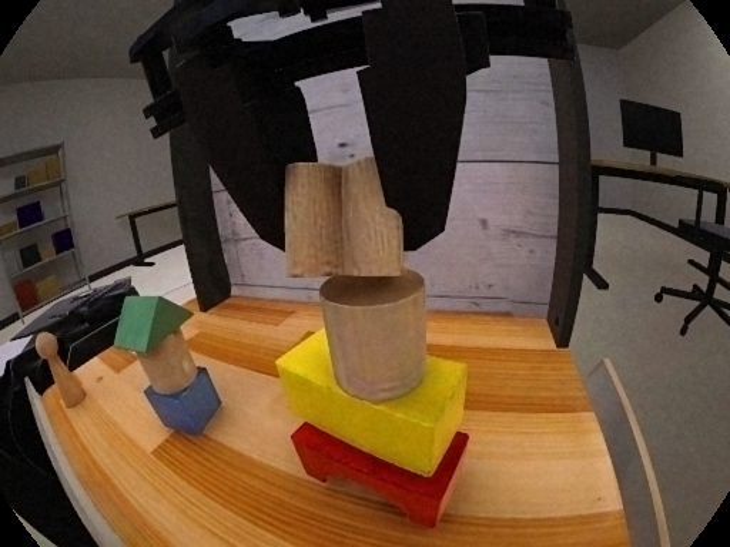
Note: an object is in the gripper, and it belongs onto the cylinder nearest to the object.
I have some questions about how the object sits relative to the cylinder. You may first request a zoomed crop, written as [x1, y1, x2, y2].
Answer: [210, 100, 450, 340]
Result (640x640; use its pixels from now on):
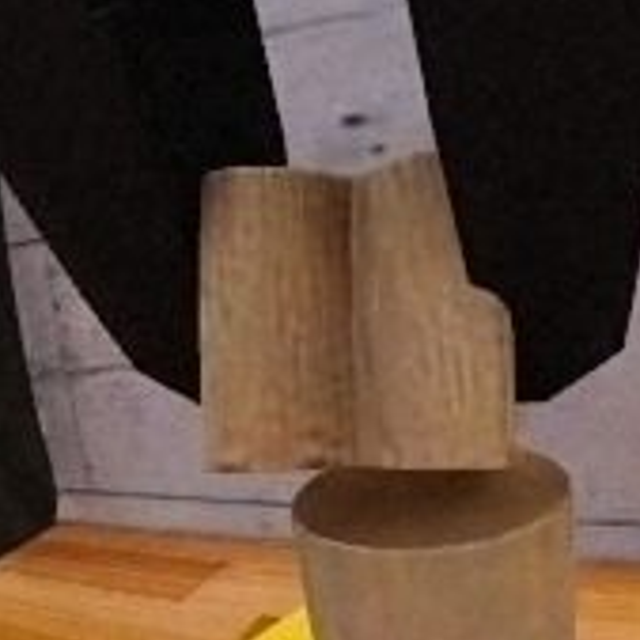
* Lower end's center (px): (373, 461)
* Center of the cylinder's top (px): (430, 486)
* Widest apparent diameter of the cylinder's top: 285 px
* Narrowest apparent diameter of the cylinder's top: 107 px
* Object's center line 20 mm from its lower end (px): (367, 244)
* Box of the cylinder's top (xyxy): [289, 440, 573, 550]
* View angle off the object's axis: 87°
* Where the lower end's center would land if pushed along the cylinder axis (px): (380, 515)
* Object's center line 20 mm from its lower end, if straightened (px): (347, 240)
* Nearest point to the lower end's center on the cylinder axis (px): (425, 436)
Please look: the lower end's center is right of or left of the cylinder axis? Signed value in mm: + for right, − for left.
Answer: -5.2
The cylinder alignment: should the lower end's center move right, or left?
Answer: Right
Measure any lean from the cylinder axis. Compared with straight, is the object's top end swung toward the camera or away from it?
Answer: The top end is swung away from the camera.
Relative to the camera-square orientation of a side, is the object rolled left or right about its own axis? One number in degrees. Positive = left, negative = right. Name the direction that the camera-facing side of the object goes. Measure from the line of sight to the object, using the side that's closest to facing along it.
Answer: +9
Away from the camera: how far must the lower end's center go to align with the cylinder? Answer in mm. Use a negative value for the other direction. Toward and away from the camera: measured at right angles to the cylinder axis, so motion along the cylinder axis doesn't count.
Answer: +5.9
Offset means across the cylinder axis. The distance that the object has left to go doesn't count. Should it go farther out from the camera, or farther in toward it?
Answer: Farther out from the camera, 5.9 mm.
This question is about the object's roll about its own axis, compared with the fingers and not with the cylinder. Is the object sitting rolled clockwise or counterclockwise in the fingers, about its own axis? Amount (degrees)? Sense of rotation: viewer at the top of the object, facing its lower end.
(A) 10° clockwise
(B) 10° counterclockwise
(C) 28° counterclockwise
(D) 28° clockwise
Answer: B
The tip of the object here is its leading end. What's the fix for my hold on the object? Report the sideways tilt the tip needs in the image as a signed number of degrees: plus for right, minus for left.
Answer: 5°
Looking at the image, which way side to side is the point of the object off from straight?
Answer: Left
